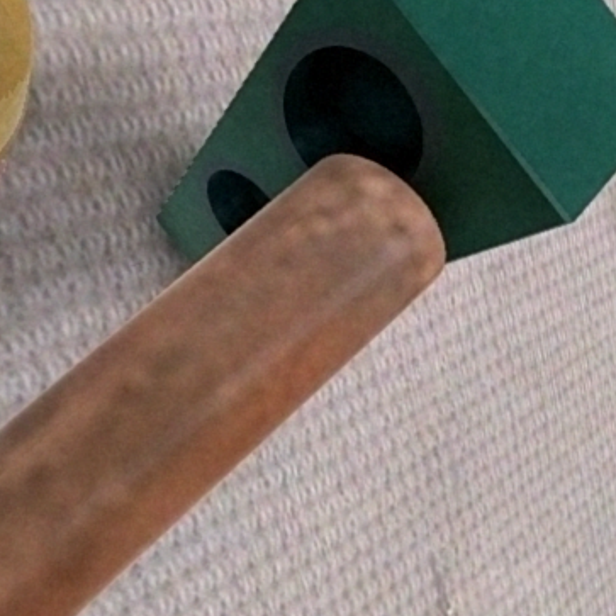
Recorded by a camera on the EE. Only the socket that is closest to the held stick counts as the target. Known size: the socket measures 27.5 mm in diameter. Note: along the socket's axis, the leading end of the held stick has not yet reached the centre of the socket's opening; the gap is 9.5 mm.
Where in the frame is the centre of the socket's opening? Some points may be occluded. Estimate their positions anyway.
[346, 129]
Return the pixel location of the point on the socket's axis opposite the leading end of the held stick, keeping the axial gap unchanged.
[310, 158]
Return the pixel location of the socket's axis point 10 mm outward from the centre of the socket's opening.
[308, 160]
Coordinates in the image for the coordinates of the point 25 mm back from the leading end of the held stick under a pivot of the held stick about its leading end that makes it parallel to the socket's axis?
[270, 318]
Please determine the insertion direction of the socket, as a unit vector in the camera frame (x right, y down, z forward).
[0.72, -0.61, 0.32]
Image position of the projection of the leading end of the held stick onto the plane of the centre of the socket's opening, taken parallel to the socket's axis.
[408, 189]
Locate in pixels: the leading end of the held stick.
[374, 221]
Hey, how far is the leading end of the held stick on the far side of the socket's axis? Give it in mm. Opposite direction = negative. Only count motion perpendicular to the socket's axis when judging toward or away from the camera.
-1.3
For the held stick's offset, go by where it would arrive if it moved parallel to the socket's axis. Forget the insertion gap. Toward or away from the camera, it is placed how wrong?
Too much toward the camera
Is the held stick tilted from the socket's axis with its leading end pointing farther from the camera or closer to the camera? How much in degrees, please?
9.3 degrees closer
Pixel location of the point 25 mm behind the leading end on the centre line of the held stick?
[260, 321]
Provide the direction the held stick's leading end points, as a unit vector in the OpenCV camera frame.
[0.75, -0.64, 0.16]
